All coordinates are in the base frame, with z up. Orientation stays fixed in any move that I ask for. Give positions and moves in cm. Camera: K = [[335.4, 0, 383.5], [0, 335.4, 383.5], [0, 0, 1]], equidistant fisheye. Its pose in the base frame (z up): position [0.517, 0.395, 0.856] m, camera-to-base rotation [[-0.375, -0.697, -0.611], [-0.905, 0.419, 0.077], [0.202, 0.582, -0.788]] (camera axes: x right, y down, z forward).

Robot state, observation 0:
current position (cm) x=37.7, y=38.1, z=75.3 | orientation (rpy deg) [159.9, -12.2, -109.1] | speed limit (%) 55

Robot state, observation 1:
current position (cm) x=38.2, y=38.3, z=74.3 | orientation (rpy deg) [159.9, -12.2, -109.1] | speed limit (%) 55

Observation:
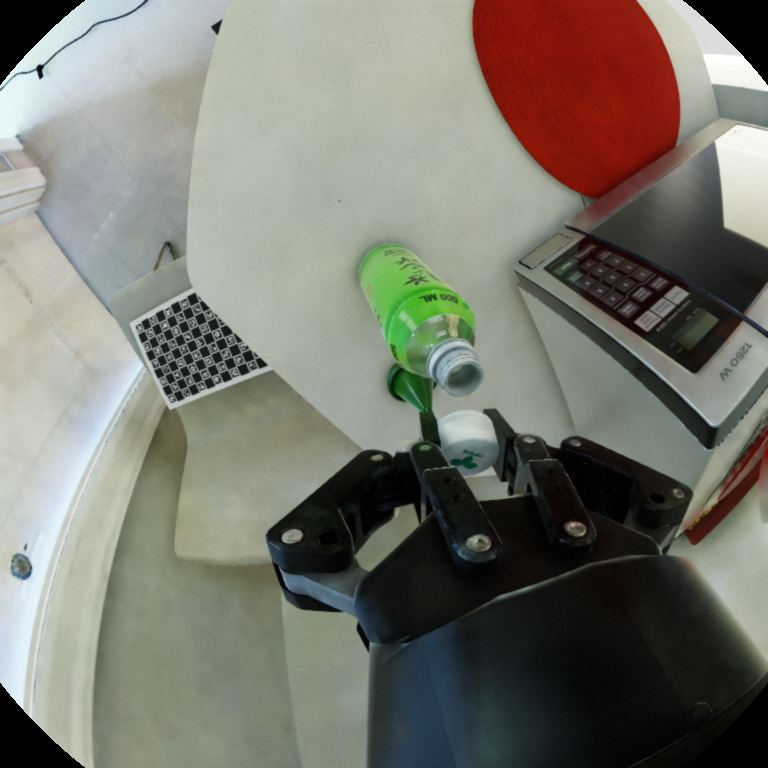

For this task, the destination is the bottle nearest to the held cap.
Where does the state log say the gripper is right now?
x=38.2, y=38.3, z=74.3
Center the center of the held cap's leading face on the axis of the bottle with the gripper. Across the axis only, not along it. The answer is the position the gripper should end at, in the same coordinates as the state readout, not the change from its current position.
x=37.7, y=36.8, z=74.3
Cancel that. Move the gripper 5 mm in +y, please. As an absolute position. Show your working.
Now at x=38.2, y=38.3, z=74.3
Move by x=0.0, y=0.5, z=0.0
x: 38.2 + 0.0 = 38.2
y: 38.3 + 0.5 = 38.8
z: 74.3 + 0.0 = 74.3
Answer: x=38.2, y=38.8, z=74.3
